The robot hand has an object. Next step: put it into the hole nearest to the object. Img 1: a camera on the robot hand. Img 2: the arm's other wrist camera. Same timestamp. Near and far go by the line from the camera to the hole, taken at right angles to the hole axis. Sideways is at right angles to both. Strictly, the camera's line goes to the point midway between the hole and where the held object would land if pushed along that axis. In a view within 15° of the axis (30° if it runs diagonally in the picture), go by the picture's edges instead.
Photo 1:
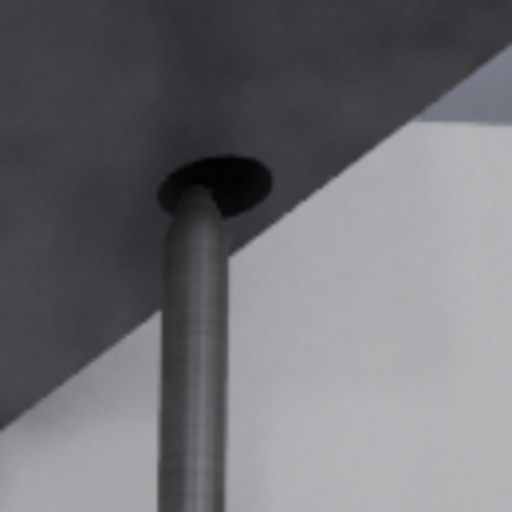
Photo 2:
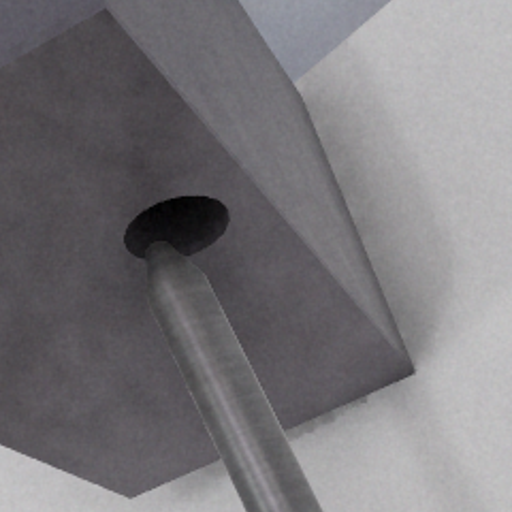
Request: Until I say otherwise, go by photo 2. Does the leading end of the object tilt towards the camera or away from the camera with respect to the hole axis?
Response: Towards

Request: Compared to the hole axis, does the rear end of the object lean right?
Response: Yes

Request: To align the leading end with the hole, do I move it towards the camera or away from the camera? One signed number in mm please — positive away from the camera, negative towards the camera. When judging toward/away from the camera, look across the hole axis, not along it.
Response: -0.3

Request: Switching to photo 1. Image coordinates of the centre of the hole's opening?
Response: (214, 190)

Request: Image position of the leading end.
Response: (196, 187)

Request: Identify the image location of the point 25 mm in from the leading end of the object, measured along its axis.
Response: (192, 451)

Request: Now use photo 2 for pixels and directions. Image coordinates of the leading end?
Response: (155, 244)

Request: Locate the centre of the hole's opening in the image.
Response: (177, 229)

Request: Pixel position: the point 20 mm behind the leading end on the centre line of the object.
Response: (246, 433)

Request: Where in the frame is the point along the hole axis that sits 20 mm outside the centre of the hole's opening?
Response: (234, 417)

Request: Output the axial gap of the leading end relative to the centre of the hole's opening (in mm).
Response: 0.8 mm

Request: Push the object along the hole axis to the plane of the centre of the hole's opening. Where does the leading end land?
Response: (153, 238)

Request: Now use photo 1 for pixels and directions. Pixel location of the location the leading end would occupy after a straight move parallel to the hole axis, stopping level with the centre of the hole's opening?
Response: (196, 181)

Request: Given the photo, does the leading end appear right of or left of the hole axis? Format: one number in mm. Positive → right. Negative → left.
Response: -1.6

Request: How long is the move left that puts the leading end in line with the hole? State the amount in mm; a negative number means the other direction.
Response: -1.6
